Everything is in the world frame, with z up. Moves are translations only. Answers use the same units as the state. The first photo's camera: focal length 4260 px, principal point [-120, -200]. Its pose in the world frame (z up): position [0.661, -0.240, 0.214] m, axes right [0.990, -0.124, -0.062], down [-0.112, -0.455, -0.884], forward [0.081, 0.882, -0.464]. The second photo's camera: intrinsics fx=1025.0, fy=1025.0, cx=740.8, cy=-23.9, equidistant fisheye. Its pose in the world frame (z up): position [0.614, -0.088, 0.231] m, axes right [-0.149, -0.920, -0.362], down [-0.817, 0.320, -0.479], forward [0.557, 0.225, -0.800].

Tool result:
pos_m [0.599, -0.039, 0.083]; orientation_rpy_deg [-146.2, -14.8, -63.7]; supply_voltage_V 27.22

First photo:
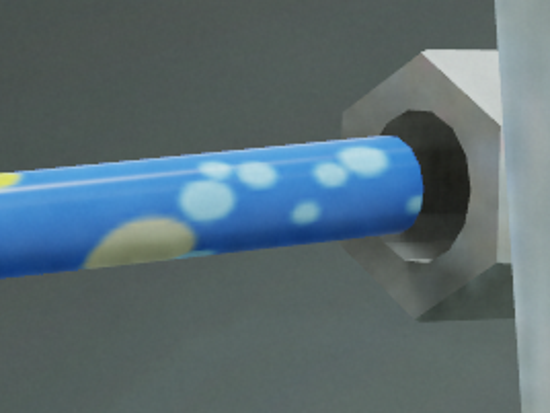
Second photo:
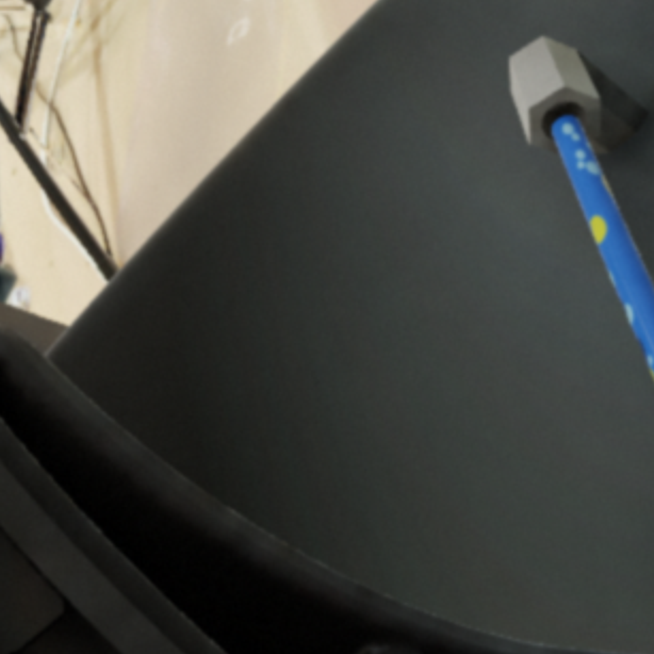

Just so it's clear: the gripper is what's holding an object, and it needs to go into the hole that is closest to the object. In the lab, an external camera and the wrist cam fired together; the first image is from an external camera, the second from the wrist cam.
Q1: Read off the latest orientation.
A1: [-146.2, -14.8, -63.7]

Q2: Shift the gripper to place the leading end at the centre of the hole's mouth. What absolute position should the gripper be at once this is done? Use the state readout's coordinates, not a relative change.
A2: [0.601, -0.038, 0.082]
